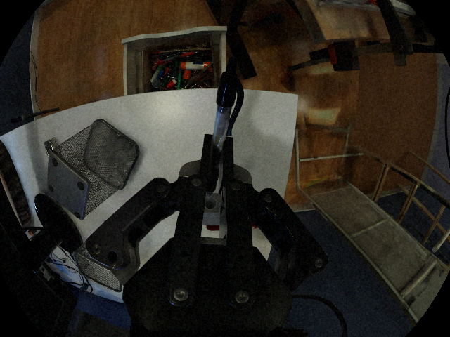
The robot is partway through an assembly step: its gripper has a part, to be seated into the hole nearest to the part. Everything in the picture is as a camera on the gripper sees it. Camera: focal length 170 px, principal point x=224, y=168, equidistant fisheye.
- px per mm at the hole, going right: 0.9

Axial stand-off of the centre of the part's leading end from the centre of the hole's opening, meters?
Can't tell exactly from this far: about 0.000 to 0.018 m. A closer look would settle it.
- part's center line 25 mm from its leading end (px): x=210, y=184
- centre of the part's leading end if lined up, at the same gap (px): x=210, y=200

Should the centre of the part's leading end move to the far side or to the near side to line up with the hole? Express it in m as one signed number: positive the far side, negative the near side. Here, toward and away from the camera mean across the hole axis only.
-0.005
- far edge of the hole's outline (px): x=210, y=197

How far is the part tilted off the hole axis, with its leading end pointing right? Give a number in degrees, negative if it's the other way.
0
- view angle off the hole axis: 27 degrees
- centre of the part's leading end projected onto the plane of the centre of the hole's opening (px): x=208, y=198
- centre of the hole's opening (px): x=210, y=203
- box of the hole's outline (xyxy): [203, 197, 216, 208]
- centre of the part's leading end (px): x=209, y=196
